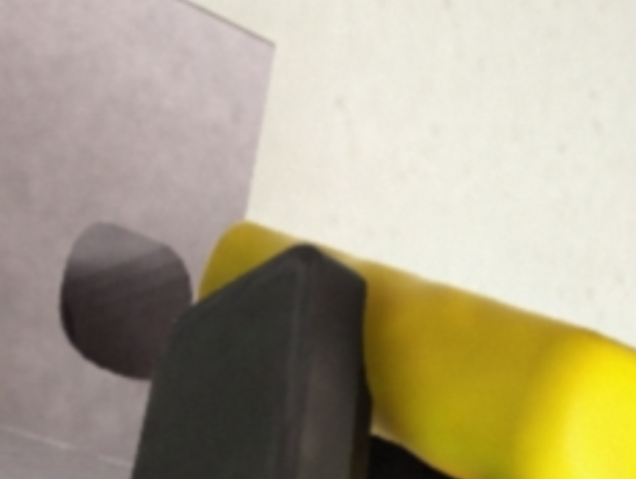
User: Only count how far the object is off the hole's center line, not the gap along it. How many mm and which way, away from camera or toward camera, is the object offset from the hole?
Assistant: 1 mm toward the camera.
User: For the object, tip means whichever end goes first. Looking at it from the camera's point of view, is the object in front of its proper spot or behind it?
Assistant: front
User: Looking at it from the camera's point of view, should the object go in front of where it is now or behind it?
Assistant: behind
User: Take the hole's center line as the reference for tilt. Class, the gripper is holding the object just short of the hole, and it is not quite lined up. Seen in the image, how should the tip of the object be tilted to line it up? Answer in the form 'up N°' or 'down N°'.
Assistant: down 18°
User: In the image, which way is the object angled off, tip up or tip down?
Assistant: Tip up
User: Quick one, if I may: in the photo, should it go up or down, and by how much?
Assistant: Up, 2 mm
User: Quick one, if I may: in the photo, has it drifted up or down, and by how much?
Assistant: Down, 2 mm
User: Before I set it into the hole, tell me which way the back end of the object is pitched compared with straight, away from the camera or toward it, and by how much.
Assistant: Toward the camera by 13°
